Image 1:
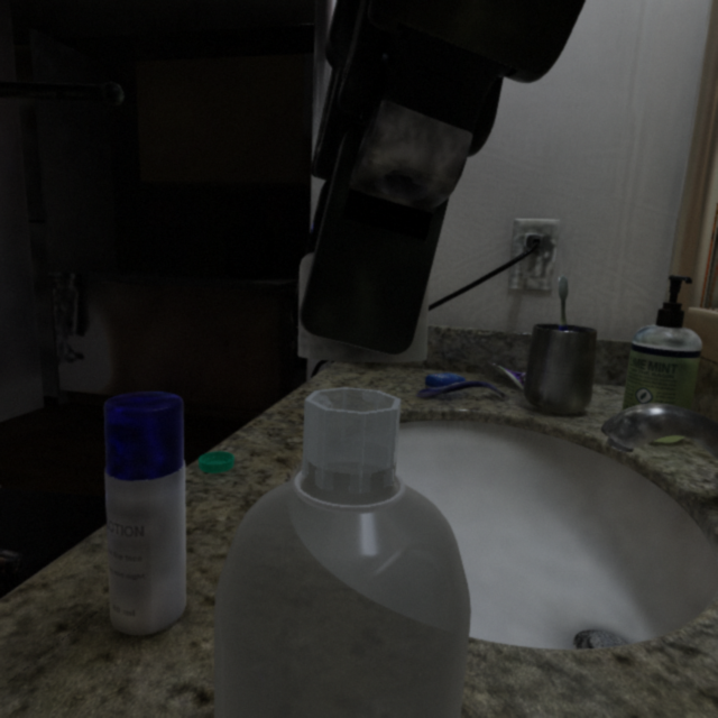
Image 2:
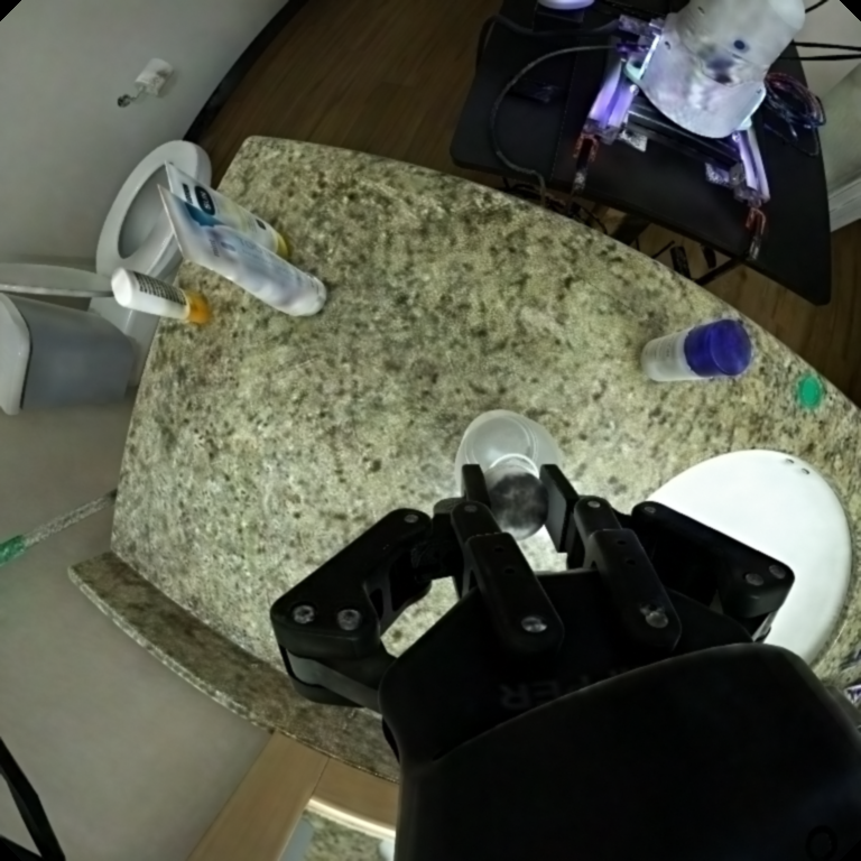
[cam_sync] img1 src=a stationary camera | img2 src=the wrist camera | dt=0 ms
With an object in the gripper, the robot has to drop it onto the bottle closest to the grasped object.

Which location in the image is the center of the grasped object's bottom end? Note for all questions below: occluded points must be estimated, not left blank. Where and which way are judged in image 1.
[362, 356]

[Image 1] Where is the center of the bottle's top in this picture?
[353, 398]

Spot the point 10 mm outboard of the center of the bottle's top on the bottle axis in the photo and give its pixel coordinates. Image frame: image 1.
[355, 357]

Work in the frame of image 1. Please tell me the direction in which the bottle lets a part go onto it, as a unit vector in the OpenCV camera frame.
[-0.04, 0.98, 0.20]

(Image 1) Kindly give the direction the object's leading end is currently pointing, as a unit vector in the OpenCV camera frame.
[-0.03, 1.00, 0.08]

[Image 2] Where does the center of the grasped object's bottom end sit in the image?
[506, 495]

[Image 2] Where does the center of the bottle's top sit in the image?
[516, 488]

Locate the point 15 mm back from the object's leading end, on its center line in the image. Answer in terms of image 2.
[513, 503]

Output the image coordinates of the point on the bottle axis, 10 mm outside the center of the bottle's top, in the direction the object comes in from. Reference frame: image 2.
[518, 493]

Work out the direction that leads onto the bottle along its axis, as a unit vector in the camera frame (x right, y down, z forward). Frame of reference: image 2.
[0.12, -0.07, 0.99]

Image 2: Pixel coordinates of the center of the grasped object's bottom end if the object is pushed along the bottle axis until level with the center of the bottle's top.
[505, 489]

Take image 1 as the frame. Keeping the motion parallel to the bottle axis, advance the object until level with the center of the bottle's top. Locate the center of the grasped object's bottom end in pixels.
[360, 405]

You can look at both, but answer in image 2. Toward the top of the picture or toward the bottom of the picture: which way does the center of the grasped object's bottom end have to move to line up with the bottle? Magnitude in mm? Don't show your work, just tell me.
Up, 0.5 mm

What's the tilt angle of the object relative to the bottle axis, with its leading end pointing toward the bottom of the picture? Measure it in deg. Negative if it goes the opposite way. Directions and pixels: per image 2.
-0.6

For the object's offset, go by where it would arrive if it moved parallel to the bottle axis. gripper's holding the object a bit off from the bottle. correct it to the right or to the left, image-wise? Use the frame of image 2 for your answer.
to the right

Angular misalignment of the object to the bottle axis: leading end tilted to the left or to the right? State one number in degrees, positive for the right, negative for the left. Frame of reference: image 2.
-6.7

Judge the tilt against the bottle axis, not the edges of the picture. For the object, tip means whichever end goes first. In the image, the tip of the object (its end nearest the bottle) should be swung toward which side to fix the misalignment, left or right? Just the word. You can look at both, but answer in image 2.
right

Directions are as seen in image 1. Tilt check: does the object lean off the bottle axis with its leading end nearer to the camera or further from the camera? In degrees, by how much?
Nearer, 6.7 degrees

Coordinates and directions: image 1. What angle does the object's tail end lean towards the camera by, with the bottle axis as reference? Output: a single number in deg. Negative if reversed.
-6.7
